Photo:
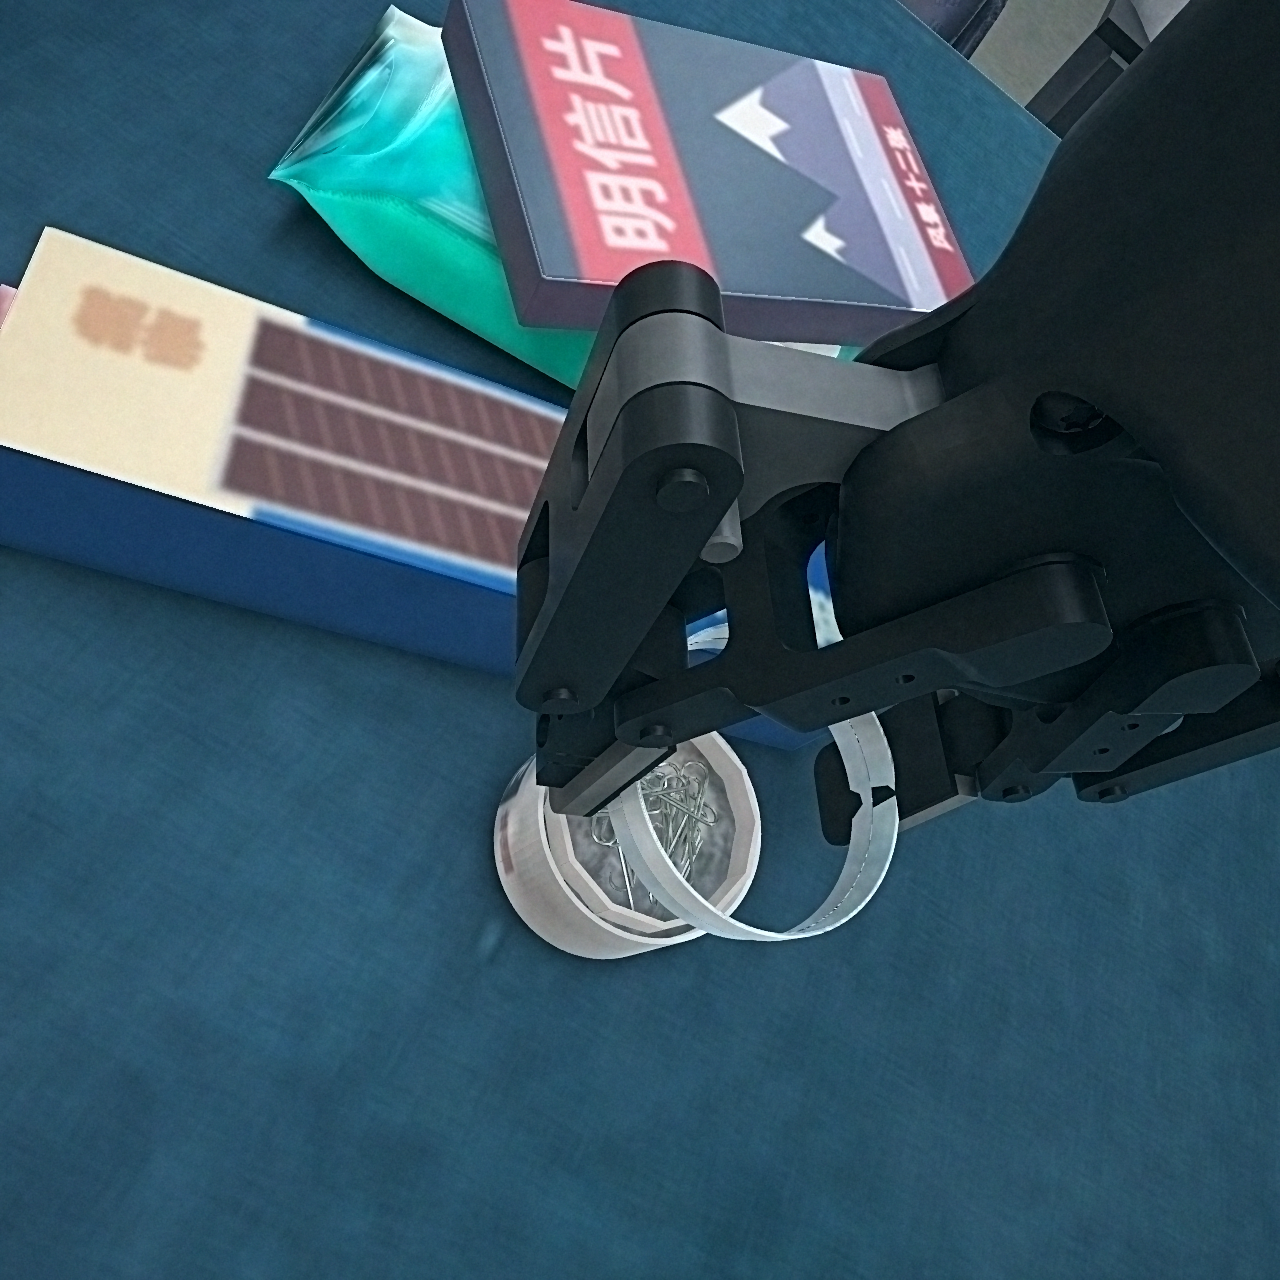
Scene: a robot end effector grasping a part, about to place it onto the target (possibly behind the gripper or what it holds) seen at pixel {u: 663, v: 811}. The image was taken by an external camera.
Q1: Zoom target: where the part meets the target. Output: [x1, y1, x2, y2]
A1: [430, 560, 930, 1060]
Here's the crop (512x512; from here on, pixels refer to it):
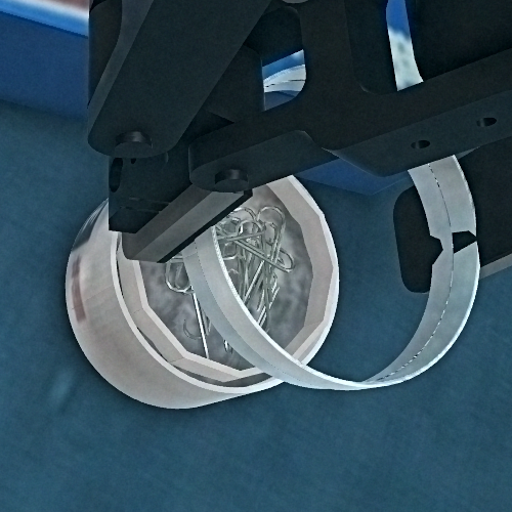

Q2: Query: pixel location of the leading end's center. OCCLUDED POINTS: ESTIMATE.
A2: (313, 232)

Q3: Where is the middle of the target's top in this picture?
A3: (238, 257)

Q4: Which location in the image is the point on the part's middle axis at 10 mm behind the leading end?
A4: (343, 220)

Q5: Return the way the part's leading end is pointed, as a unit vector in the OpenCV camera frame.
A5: [-0.47, 0.33, 0.82]

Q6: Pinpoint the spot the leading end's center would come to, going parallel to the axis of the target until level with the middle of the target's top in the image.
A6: (235, 269)

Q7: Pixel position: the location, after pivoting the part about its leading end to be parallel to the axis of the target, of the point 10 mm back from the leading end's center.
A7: (340, 219)

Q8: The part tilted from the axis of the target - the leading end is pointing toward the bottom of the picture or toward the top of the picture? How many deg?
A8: 3° up

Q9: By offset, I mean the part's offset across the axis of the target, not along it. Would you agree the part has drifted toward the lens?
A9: Yes

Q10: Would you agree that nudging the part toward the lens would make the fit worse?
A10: Yes

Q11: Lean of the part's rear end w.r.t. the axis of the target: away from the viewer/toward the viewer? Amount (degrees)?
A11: 2° away

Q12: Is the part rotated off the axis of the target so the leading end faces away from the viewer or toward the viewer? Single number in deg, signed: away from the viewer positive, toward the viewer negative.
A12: -2
